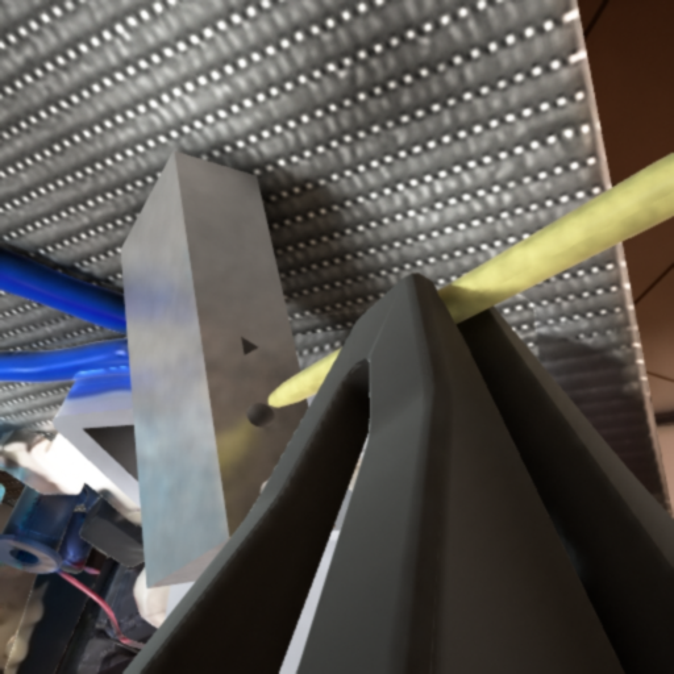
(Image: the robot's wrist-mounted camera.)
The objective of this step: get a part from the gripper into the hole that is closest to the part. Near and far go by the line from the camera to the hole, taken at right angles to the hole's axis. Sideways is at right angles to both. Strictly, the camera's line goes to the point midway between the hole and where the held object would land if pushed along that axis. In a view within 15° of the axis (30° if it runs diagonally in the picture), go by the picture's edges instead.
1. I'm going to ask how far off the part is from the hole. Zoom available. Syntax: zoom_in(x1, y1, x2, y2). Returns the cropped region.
zoom_in(220, 320, 360, 460)
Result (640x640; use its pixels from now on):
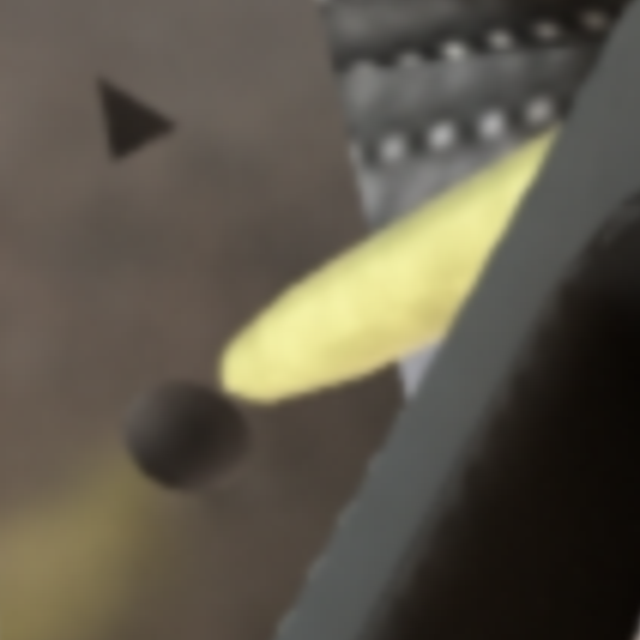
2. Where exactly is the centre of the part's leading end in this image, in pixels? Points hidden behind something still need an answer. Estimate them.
(235, 380)
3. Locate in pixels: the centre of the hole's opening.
(187, 436)
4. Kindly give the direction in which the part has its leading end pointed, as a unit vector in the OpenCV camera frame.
[-0.50, 0.31, 0.81]
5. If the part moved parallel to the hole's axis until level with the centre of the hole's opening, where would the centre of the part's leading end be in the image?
(187, 422)
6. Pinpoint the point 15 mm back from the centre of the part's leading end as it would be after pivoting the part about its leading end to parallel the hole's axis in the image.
(404, 234)
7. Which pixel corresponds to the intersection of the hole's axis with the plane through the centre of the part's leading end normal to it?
(236, 394)
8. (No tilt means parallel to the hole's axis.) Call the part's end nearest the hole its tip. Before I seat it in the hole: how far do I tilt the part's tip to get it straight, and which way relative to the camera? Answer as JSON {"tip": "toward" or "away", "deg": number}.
{"tip": "toward", "deg": 12}
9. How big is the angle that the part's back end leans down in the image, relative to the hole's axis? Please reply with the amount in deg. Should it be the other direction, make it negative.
6
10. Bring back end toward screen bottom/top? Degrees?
Toward screen top, 6°
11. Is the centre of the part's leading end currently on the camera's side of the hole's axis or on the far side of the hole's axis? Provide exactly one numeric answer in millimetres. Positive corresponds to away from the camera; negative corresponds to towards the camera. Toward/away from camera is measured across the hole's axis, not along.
0
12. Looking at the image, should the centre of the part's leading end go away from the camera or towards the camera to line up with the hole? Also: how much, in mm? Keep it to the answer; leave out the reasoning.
0 mm
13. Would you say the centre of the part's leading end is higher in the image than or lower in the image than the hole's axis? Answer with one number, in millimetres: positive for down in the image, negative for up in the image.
-1
